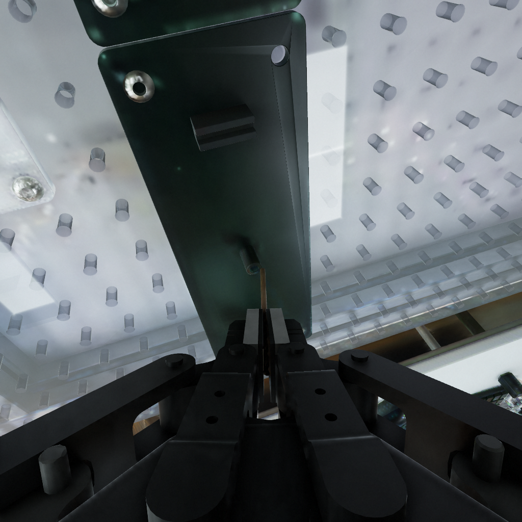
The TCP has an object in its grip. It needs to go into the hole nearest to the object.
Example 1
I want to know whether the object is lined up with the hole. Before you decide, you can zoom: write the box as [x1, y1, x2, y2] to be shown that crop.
[230, 240, 330, 340]
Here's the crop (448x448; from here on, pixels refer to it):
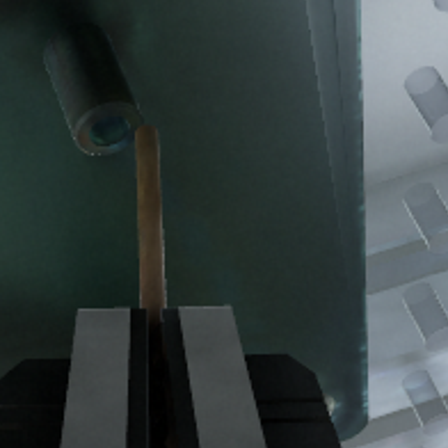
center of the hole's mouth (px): (109, 131)
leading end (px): (146, 131)
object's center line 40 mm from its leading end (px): (157, 415)
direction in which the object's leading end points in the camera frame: [-0.02, -0.62, 0.78]
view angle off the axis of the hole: 47 degrees
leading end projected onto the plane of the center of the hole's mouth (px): (144, 127)
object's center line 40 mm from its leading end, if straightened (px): (271, 424)
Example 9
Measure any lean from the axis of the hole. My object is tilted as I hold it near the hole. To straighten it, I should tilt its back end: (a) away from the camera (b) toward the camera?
a
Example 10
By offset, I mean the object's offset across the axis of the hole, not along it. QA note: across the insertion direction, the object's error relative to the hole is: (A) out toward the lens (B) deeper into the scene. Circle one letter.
B
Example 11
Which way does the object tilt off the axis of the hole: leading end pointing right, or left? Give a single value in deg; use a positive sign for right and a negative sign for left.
13
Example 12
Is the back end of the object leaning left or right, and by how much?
Left, 13°
